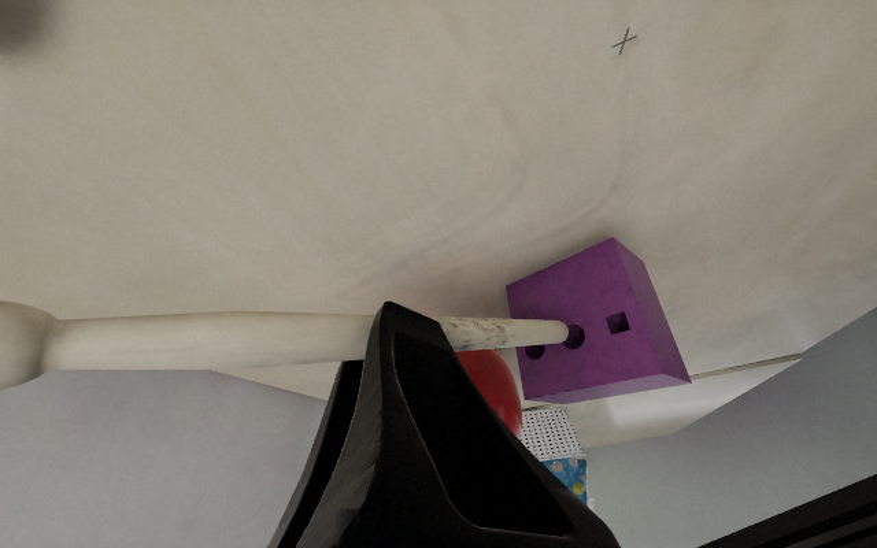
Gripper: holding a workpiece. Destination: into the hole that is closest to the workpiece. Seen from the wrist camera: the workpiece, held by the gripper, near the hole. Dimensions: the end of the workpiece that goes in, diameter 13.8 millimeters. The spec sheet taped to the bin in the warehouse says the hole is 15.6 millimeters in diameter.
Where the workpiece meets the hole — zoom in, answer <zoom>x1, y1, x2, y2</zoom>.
<zoom>490, 280, 630, 420</zoom>
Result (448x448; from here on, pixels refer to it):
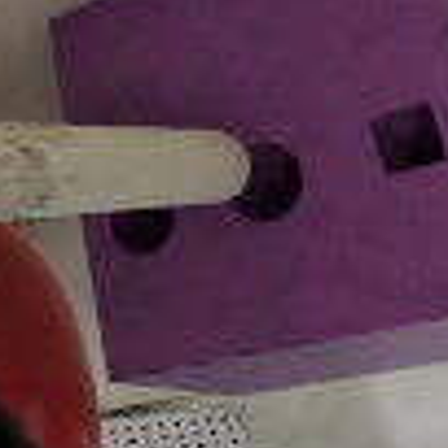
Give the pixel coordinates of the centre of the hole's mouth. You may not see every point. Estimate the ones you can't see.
(263, 181)
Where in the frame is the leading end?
(219, 165)
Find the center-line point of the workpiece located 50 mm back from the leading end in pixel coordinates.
(88, 169)
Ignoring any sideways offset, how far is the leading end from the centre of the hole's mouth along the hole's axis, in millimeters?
10.8 mm
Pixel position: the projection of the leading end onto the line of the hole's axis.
(235, 171)
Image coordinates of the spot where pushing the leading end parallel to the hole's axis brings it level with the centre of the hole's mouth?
(247, 175)
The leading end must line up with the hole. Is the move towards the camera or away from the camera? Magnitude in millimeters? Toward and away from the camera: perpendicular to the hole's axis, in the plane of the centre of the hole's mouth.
towards, 3.5 mm
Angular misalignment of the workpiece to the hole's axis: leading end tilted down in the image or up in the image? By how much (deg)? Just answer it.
up, 9°
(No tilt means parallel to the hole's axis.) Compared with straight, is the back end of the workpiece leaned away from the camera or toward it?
Toward the camera
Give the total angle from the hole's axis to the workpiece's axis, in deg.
13°
